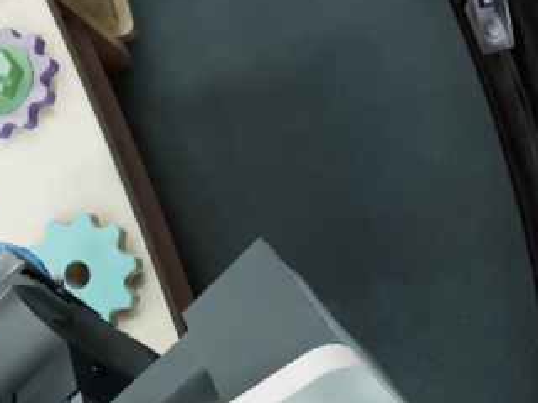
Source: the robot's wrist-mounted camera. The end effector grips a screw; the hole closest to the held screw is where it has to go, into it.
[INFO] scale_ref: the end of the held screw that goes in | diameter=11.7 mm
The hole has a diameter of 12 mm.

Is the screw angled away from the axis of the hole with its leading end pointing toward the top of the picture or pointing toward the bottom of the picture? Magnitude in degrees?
Unclear from this view: probably between 11 degrees up and 21 degrees down. A closer look or another angle would help.

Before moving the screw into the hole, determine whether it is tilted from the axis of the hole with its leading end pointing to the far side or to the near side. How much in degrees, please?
Can't tell exactly from this view: probably between 8 degrees to the near side and 25 degrees to the far side. I'd look again from closer, or from another side.

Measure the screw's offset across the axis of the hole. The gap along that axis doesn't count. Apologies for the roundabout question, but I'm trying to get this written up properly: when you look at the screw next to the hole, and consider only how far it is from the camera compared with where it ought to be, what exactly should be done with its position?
Move it farther from the camera

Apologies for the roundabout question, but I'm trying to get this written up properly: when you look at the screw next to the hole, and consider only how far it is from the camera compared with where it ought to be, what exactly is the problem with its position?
It's too close to the camera
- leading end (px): (51, 283)
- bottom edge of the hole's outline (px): (77, 289)
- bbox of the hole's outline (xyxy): [64, 260, 90, 289]
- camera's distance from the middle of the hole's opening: 26.7 cm
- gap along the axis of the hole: 31.6 mm
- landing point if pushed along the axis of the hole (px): (86, 282)
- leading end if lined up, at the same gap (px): (40, 274)
